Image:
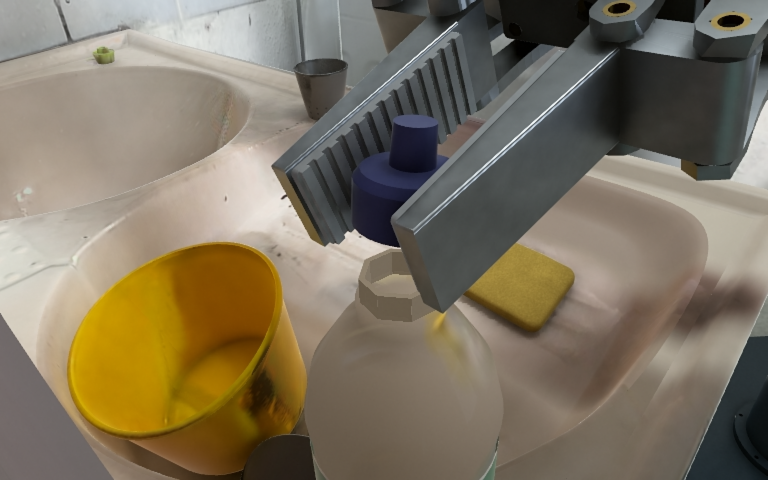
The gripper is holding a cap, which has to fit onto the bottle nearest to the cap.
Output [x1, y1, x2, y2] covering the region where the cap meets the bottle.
[290, 30, 570, 310]
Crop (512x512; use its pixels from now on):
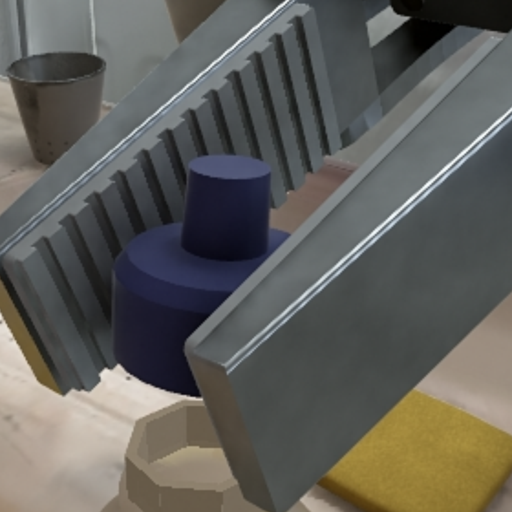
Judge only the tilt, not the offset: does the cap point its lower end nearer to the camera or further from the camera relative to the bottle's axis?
nearer
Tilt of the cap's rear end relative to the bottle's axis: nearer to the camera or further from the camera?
further
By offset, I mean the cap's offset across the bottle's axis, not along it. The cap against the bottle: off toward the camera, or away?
toward the camera
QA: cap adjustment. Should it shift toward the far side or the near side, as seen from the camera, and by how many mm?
Far side, 1.5 mm
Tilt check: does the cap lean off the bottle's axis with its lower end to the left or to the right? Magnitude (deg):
4.2° left
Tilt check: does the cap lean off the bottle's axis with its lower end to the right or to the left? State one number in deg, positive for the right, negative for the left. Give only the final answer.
-4.2
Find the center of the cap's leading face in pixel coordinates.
(217, 348)
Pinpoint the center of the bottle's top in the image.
(201, 442)
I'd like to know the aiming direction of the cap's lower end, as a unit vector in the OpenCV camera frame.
[-0.04, 0.88, 0.47]
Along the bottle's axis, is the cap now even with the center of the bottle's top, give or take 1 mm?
no
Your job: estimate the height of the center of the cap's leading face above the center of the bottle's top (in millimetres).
14.9
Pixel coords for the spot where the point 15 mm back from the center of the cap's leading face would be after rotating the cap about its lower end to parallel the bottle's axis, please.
(216, 233)
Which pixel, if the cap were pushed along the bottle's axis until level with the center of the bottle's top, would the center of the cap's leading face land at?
(219, 448)
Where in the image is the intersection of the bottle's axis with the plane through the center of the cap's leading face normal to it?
(199, 342)
